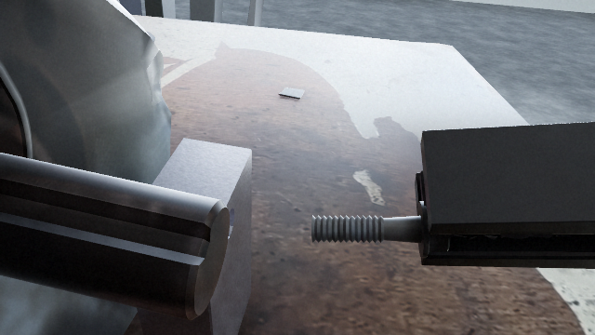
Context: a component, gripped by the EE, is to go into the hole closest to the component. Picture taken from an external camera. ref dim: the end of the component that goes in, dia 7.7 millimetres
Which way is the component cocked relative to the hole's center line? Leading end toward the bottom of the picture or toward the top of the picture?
down
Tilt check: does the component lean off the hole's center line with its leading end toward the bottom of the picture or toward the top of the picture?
down
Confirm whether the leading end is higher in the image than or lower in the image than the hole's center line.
higher
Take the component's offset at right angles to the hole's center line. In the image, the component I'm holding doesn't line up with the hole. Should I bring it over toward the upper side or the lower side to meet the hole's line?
lower
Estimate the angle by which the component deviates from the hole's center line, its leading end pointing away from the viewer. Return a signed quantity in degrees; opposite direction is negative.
4.2
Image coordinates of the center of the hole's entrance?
[229, 224]
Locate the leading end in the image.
[312, 228]
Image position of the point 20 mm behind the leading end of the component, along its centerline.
[383, 229]
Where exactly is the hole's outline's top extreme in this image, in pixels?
[233, 207]
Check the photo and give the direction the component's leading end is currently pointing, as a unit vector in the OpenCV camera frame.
[-0.99, 0.02, 0.15]
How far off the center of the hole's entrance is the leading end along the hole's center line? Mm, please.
24.0 mm
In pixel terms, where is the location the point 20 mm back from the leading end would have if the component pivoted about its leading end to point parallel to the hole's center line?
[382, 241]
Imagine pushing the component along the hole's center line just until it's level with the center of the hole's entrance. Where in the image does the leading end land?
[232, 214]
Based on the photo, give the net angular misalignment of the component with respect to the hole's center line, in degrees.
10.7
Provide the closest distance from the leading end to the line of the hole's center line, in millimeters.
3.1
